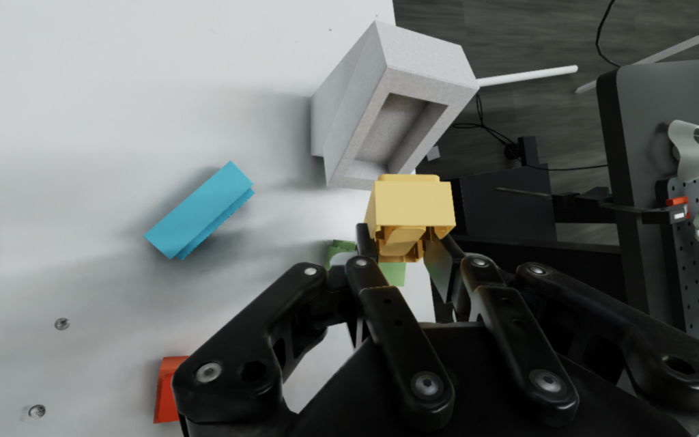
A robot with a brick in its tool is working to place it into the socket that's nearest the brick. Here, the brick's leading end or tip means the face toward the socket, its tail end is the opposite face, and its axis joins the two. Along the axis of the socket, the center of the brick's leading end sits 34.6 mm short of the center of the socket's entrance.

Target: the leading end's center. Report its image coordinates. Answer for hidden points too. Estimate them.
x=397, y=201

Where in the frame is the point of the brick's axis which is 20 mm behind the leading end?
x=399, y=239

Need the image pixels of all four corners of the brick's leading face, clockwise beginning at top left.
x=378, y=173, x=441, y=174, x=410, y=221, x=365, y=221

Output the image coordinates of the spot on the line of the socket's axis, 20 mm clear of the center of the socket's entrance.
x=397, y=174

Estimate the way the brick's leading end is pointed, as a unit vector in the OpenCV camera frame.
[-0.01, -0.94, 0.35]

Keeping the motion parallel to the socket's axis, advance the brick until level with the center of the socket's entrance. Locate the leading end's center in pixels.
x=385, y=148

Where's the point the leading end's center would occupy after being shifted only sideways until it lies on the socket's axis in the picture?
x=402, y=198

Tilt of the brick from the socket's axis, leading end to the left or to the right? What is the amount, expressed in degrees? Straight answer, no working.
Right, 8 deg

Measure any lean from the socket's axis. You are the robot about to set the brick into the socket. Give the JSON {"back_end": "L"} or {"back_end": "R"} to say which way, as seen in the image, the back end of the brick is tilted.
{"back_end": "L"}

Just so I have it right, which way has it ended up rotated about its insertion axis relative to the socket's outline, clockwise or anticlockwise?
Anticlockwise

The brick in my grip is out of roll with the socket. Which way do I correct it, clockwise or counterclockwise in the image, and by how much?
Clockwise, by 17°.

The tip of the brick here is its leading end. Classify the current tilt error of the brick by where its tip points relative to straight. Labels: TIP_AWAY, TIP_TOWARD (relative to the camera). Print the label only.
TIP_TOWARD

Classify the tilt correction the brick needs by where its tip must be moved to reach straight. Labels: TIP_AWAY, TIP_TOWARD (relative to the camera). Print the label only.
TIP_AWAY

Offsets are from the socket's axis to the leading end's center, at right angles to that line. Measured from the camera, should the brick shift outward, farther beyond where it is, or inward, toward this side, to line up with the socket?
Inward

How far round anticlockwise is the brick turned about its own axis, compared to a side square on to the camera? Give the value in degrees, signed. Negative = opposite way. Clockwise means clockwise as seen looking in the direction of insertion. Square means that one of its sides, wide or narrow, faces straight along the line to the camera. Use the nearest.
-12

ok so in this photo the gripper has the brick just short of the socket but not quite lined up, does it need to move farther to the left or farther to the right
farther to the right

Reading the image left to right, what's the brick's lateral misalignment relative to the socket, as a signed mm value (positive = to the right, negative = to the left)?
-3 mm
